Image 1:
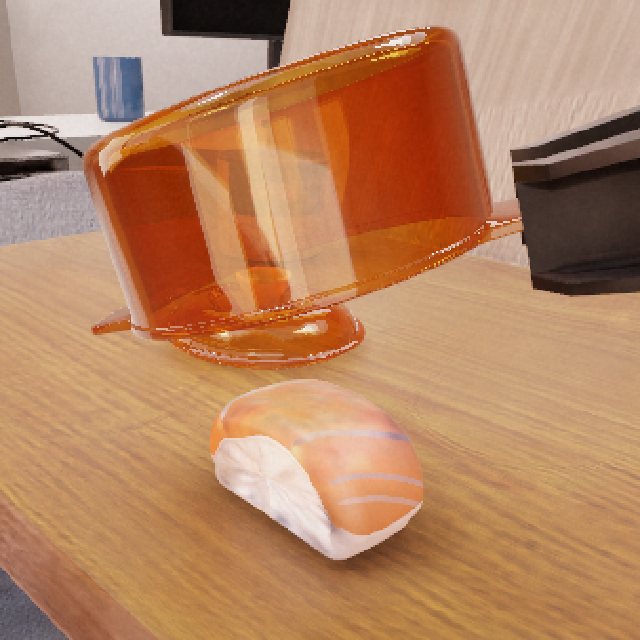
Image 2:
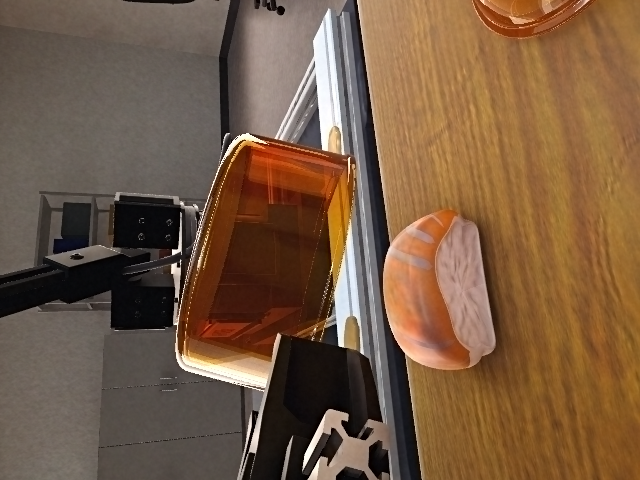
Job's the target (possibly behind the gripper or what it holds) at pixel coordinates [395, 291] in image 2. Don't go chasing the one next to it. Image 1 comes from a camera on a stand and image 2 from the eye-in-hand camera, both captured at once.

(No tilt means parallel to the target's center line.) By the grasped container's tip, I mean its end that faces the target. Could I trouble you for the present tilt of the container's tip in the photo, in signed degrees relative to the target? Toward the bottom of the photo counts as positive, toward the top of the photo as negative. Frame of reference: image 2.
+14°
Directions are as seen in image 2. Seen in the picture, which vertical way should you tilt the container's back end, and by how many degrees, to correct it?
Down, 14°
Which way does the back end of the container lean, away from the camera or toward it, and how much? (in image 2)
Away from the camera, 13 degrees.
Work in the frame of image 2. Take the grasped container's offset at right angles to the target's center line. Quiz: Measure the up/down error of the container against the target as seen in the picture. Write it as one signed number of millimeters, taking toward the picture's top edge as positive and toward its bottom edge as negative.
+6.1 mm
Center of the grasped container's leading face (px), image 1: (308, 272)
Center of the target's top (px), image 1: (315, 397)
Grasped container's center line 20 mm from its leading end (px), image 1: (284, 183)
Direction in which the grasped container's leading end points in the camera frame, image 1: [0.29, 0.88, 0.37]
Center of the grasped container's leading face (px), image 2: (320, 275)
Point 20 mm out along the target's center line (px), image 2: (344, 292)
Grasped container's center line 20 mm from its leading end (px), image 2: (264, 261)
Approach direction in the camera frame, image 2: [0.94, 0.02, 0.33]
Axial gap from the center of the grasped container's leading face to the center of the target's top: 29.0 mm
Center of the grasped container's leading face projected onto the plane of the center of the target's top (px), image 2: (394, 274)
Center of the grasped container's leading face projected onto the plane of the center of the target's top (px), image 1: (302, 387)
